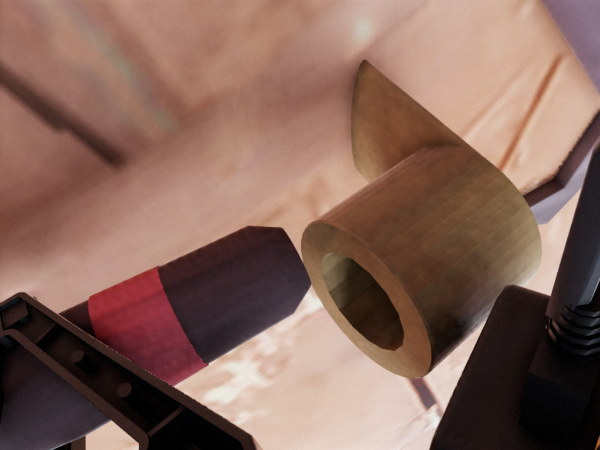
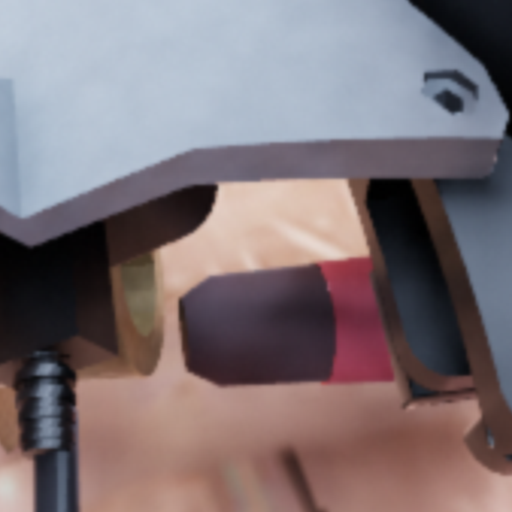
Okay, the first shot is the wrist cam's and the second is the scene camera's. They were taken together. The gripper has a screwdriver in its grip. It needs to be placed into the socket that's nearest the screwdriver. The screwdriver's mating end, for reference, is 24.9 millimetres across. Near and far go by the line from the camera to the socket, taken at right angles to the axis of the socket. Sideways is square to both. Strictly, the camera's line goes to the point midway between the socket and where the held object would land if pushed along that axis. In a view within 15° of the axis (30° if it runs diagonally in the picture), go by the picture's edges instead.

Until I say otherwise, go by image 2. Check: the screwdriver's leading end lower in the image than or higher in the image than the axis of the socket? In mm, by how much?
14.8 mm lower
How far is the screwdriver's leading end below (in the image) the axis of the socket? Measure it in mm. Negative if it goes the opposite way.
14.8
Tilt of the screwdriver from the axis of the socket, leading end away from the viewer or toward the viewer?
toward
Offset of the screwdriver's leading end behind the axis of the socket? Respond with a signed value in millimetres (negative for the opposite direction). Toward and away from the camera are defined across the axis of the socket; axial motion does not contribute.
10.5
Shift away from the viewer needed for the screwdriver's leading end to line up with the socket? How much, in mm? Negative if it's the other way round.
-10.5
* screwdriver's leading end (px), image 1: (295, 256)
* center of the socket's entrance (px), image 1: (360, 302)
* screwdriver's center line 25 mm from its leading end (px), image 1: (202, 304)
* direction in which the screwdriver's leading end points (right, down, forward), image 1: [0.88, -0.45, 0.13]
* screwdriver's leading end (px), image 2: (183, 334)
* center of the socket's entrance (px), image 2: (138, 266)
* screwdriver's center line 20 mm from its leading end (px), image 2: (273, 326)
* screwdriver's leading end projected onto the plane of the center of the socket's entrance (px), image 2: (158, 336)
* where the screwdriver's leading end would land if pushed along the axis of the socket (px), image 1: (313, 244)
